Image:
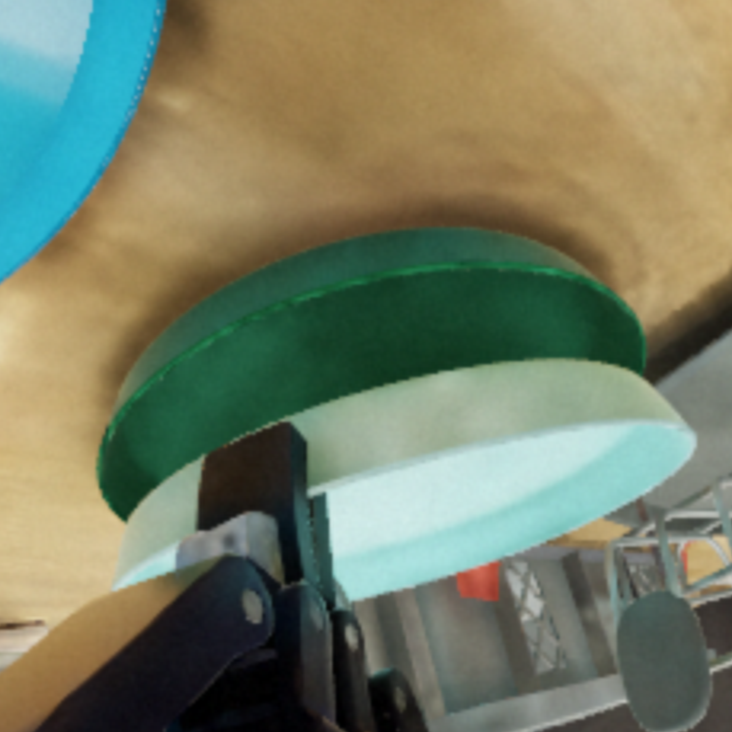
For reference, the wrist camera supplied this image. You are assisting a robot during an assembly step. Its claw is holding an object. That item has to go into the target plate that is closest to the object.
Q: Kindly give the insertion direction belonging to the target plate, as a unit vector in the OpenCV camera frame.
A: [-0.22, -0.87, 0.45]
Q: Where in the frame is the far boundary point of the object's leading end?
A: [407, 532]
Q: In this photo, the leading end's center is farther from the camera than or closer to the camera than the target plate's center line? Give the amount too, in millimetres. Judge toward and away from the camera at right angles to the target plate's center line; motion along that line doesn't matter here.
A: Can't tell exactly from this view: somewhere between 11 mm closer and 0 mm. I'd look again from closer, or from another side.
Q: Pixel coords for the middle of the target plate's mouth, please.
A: [383, 452]
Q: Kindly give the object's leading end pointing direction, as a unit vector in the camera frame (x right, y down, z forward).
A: [-0.23, -0.91, 0.35]
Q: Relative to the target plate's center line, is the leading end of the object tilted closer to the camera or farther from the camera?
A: closer
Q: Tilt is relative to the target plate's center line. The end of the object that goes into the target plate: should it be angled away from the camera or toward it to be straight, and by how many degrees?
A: Away from the camera, 7°
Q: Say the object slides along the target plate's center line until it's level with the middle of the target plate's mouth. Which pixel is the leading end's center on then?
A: [383, 450]
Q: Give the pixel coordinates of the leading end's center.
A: [393, 483]
